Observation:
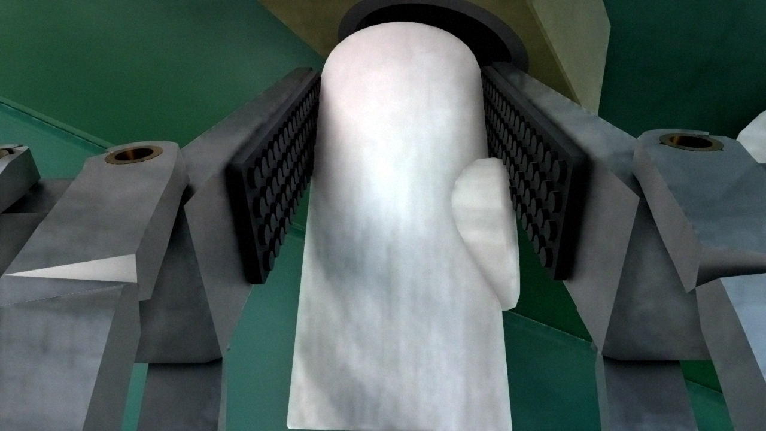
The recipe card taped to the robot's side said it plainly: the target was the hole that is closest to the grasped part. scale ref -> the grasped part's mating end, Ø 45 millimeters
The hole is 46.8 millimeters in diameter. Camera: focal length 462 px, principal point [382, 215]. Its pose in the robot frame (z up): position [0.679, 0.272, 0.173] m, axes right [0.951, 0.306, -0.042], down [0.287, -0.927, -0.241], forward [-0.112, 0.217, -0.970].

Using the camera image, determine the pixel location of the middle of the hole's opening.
[430, 60]
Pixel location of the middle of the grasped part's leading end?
[400, 78]
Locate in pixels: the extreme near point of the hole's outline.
[446, 7]
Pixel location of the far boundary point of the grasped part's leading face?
[393, 123]
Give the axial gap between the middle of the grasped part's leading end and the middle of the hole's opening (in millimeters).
8.2 mm
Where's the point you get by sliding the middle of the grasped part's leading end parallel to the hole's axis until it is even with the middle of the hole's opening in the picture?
[407, 53]
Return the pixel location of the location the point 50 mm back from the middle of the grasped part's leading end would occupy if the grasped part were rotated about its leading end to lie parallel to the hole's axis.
[357, 245]
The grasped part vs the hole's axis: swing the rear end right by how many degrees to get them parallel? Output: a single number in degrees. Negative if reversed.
-11
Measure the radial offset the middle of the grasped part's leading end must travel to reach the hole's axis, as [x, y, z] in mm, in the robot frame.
[6.9, 0.5, -1.1]
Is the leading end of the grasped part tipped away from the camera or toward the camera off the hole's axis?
Away
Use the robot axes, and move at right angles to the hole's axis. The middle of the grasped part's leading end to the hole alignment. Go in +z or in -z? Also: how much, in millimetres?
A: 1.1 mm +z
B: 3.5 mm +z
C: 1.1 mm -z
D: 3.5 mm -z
C
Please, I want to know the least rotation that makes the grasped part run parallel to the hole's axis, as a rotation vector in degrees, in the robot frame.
[11, 1, -13]
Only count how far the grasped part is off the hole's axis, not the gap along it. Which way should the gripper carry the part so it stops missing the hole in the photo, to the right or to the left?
It should carry it to the right.
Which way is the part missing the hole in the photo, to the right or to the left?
It's missing it to the left.
